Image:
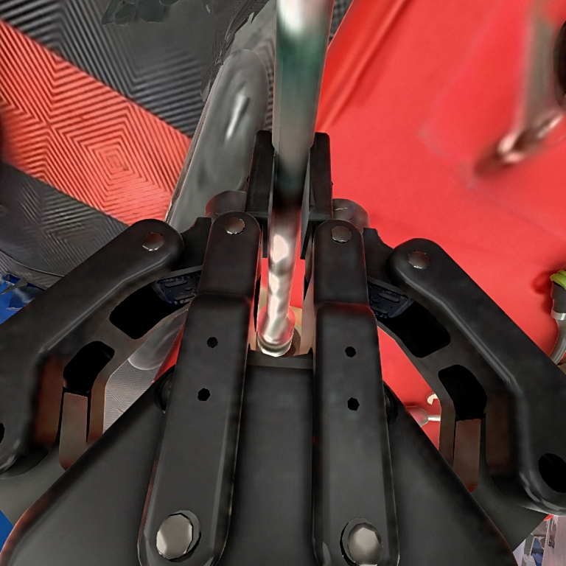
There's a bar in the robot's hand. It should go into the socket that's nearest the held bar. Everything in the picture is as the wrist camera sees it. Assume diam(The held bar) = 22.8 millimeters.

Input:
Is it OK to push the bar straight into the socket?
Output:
Not yet. Swing the bar's rear end 6° left and 7° to the near side, pivoting on its leading end. Then slide it straight in.
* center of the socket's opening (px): (277, 343)
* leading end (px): (274, 340)
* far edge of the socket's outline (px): (274, 324)
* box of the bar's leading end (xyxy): [257, 326, 291, 356]
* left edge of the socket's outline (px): (257, 346)
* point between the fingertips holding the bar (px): (290, 157)
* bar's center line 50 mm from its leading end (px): (278, 299)
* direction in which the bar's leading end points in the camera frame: [-0.06, 0.61, 0.79]
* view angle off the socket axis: 19°
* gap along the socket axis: 4 mm
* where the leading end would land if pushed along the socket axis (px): (274, 342)
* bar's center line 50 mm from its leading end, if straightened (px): (270, 309)
